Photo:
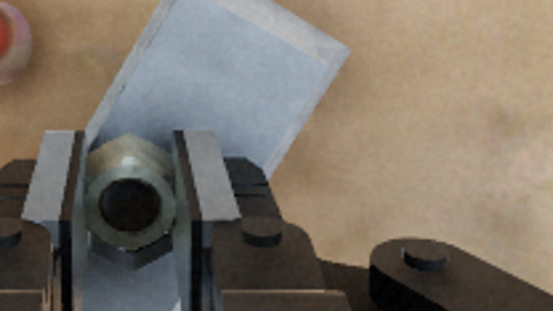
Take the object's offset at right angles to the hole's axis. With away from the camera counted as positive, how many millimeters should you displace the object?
10.8 mm

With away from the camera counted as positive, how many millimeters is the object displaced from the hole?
-10.8 mm

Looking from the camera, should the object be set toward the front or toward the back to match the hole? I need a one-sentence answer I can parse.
It should be set toward the back.
